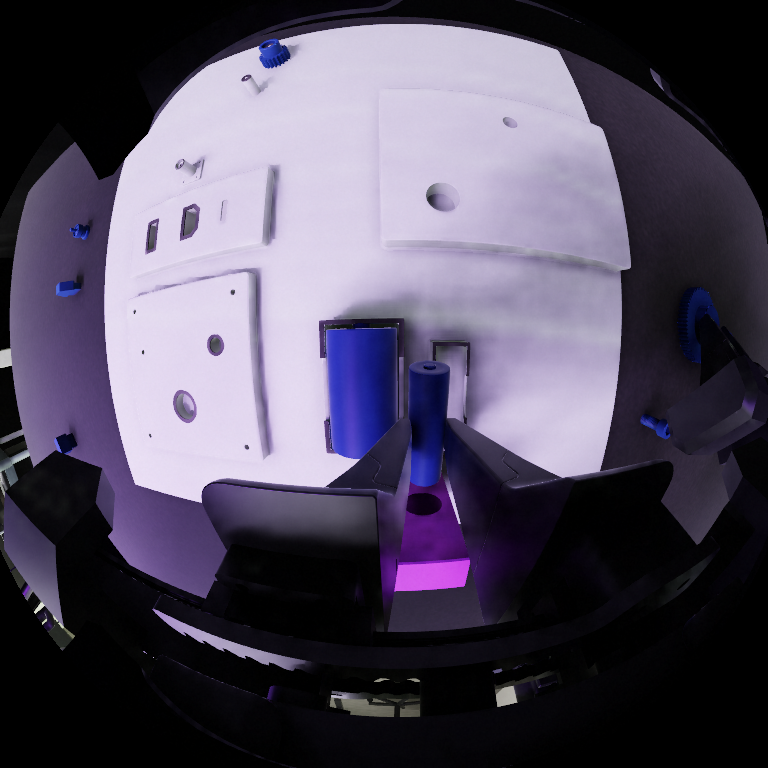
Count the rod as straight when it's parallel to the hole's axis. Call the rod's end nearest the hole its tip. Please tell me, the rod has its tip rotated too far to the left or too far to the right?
Too far to the left.
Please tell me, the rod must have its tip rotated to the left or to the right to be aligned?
To the right.
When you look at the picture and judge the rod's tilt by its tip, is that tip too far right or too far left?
The tip is too far left.
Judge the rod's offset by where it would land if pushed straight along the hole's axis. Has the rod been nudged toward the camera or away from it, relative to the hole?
Toward it
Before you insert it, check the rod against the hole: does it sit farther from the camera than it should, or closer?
Closer
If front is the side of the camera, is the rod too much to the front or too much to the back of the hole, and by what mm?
Too much to the front, 7.5 mm.
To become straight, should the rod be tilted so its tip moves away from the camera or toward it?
It should be tilted so its tip moves toward the camera.
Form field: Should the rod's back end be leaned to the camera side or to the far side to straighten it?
The back end should be leaned 12.1° to the far side.
